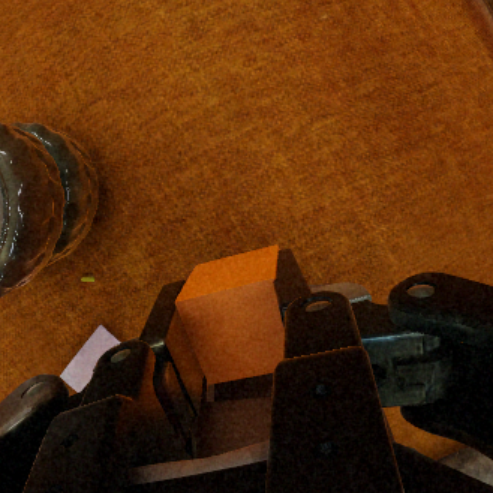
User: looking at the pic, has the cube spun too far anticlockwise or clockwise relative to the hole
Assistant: clockwise
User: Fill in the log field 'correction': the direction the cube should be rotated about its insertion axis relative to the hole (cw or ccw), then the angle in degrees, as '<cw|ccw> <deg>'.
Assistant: ccw 6
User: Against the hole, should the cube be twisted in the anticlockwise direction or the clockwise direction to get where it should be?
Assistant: anticlockwise
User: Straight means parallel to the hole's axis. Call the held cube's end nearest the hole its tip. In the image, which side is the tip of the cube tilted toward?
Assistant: Right
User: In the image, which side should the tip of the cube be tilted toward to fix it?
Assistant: Left
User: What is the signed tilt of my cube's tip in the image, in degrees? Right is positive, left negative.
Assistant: 12°
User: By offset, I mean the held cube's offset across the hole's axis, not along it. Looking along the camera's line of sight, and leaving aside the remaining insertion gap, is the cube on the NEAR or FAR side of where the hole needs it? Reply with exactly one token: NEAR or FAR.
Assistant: NEAR
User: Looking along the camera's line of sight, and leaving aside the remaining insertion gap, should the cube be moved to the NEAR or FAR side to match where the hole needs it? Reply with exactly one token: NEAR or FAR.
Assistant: FAR
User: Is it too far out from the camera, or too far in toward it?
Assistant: Too far in toward the camera, 1.9 mm.
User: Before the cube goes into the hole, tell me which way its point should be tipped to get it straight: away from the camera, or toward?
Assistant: Away
